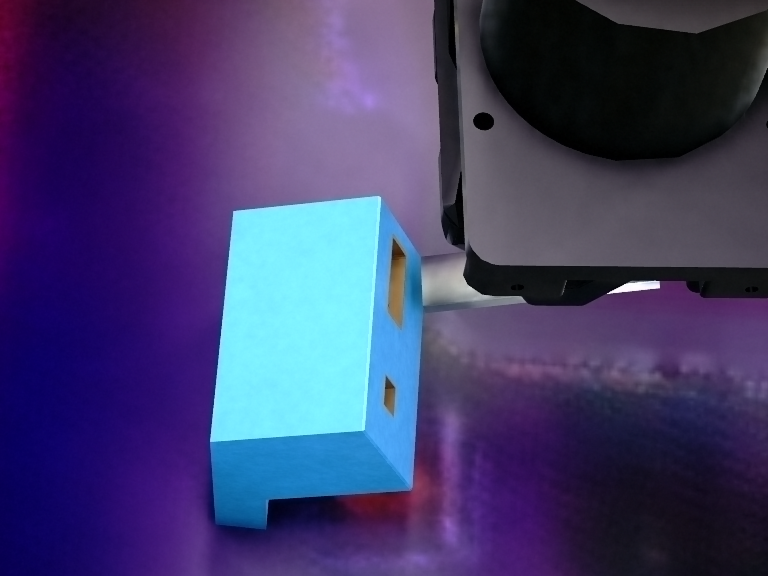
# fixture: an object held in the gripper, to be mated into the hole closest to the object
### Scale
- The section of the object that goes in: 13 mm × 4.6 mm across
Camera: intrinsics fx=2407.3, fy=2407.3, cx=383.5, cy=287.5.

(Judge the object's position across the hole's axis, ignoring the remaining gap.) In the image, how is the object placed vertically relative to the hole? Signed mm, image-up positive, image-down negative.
-1.2 mm
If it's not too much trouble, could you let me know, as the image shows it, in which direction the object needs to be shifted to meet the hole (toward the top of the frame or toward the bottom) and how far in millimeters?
Toward the top of the frame, 1.2 mm
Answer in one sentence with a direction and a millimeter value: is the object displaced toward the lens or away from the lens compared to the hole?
It is displaced 9.1 mm away from the lens.
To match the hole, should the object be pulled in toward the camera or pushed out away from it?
Pulled in
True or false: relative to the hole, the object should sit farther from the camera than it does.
False
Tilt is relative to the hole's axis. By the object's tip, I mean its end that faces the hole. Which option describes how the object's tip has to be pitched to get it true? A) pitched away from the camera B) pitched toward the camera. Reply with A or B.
A
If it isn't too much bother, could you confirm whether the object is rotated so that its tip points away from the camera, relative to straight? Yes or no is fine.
No
